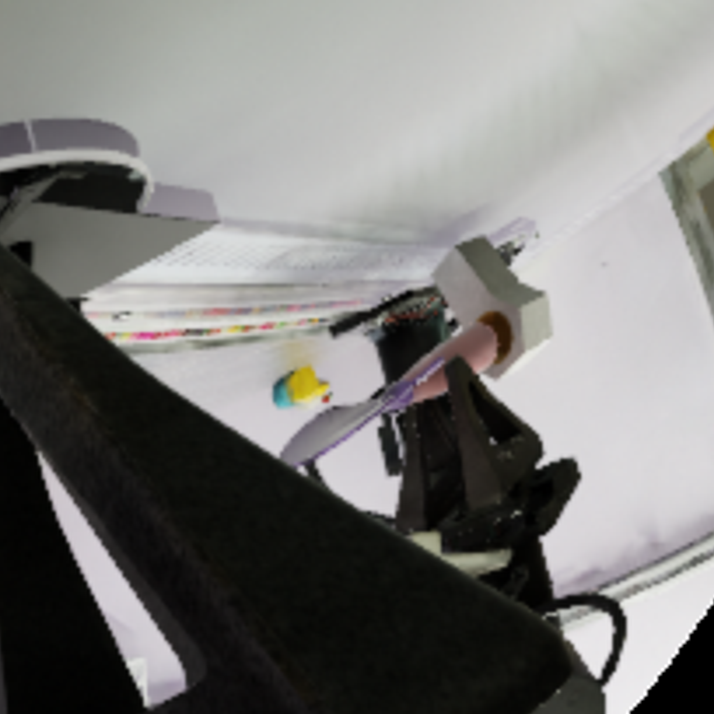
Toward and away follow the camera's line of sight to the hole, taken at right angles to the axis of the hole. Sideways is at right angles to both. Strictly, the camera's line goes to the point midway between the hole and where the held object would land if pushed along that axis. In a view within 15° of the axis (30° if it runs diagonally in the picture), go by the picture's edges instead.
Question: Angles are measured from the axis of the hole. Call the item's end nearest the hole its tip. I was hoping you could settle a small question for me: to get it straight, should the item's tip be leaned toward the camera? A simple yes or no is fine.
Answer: Yes

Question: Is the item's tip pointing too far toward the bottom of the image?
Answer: No

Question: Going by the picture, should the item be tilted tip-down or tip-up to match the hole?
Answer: tip-down
